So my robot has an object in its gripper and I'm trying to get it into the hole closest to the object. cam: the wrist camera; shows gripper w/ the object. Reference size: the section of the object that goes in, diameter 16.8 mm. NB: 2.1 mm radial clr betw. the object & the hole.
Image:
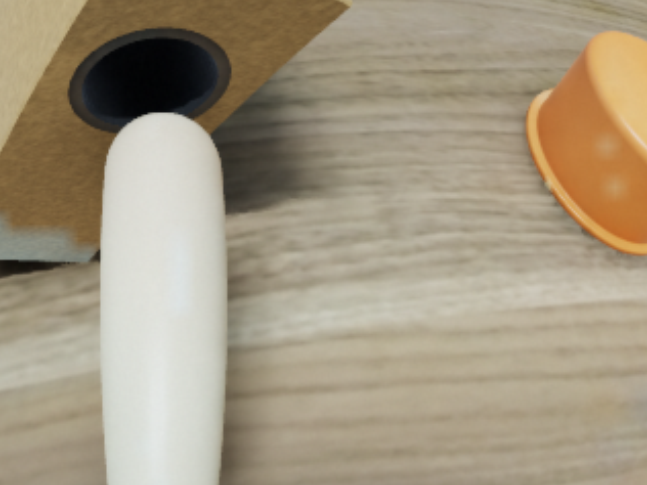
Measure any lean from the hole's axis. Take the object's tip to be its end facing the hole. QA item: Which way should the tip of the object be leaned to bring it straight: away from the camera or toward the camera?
The tip should be leaned 3° away from the camera.
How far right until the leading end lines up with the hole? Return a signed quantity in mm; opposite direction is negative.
-0.2
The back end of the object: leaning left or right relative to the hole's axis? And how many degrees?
Left, 12°
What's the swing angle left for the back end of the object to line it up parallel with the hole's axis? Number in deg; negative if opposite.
-12
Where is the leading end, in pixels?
(162, 122)
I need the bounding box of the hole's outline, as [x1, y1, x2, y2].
[82, 37, 218, 127]
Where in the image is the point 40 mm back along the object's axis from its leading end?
(163, 387)
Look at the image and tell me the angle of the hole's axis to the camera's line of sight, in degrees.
49°
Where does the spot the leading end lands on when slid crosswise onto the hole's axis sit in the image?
(161, 121)
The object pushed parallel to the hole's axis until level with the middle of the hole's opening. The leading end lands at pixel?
(152, 86)
